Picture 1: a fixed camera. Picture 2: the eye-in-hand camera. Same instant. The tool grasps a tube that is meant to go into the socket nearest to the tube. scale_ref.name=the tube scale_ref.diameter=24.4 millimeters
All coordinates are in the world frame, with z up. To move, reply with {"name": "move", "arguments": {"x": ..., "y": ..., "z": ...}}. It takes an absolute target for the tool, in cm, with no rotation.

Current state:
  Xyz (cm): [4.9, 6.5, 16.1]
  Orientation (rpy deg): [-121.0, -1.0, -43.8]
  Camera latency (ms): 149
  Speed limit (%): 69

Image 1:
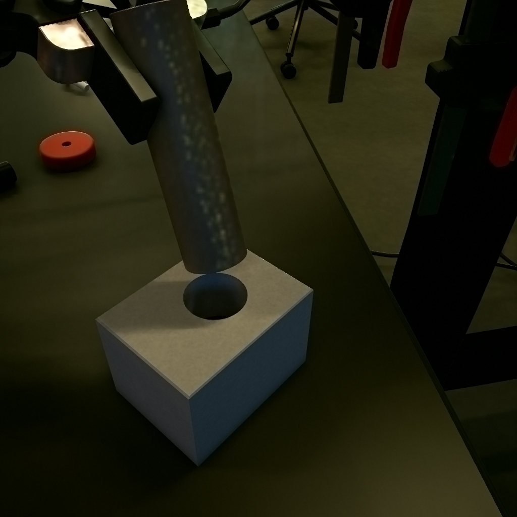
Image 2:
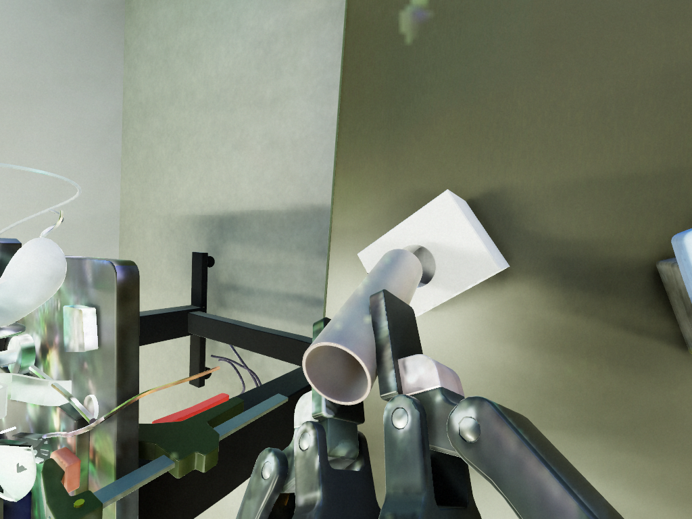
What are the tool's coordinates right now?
[4.9, 6.5, 16.1]
